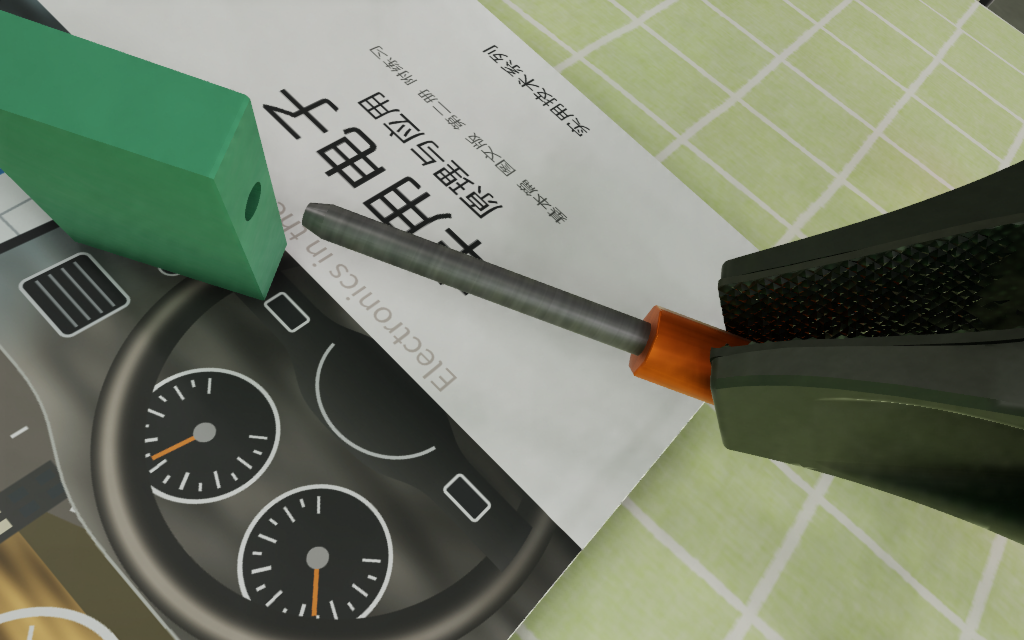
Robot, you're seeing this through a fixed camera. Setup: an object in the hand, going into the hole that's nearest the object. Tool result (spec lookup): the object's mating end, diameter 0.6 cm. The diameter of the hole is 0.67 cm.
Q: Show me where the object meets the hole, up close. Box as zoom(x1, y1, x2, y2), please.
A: zoom(160, 50, 490, 380)
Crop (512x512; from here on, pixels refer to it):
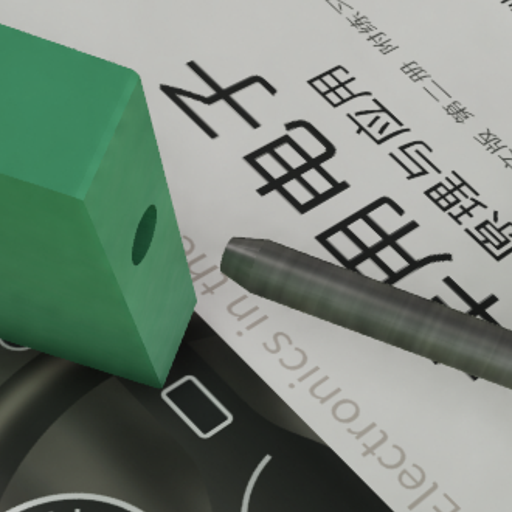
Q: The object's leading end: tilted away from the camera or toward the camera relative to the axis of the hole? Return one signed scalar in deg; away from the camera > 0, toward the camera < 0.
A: 3
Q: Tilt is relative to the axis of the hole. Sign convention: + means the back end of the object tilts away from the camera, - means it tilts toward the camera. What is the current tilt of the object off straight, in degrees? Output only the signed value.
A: -3
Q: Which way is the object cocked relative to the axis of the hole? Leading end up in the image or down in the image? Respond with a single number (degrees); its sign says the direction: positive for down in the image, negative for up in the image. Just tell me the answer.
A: -2
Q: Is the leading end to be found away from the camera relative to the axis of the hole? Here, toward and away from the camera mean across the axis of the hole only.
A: no
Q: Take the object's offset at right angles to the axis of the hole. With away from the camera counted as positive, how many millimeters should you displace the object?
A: 1.5 mm
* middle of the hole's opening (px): (144, 235)
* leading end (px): (227, 254)
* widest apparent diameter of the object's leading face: 46 px
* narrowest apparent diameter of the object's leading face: 12 px
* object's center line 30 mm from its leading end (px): (494, 353)
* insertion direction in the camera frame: [-0.95, -0.30, -0.12]
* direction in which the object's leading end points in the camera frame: [-0.94, -0.35, -0.07]
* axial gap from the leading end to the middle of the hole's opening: 9.1 mm
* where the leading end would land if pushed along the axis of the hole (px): (142, 226)
